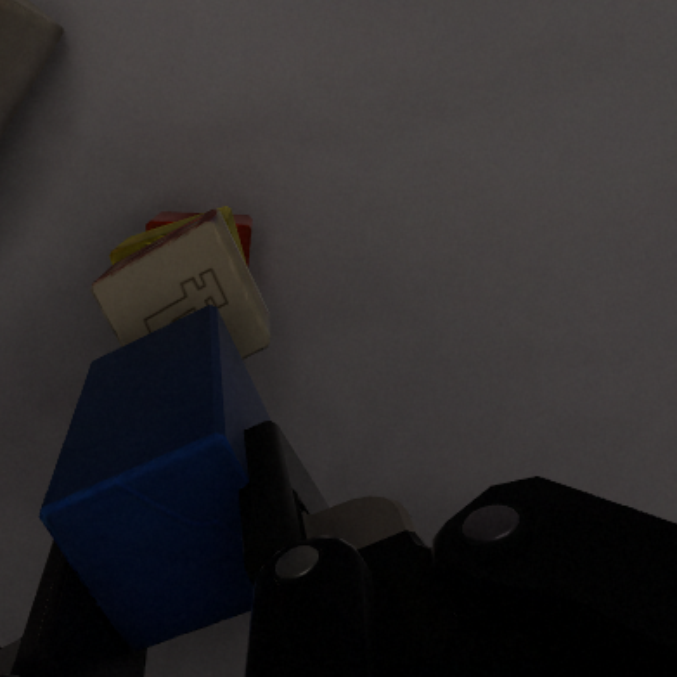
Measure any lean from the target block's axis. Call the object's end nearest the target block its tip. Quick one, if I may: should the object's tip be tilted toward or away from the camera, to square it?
Away
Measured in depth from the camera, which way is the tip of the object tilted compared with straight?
Toward the camera
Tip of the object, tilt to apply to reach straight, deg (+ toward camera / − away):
-4°
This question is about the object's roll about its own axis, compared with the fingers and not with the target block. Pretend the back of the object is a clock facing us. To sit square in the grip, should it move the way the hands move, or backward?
It should move backward, 3°.
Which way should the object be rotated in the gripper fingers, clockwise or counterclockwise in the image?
Counterclockwise
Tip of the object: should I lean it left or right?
Right.
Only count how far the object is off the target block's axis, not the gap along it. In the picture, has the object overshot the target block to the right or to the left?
It has overshot to the right.
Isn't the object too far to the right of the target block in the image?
Yes
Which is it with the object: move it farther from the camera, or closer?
Move it closer to the camera, 13.4 mm.
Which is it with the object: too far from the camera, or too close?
Too far from the camera, 13.4 mm.
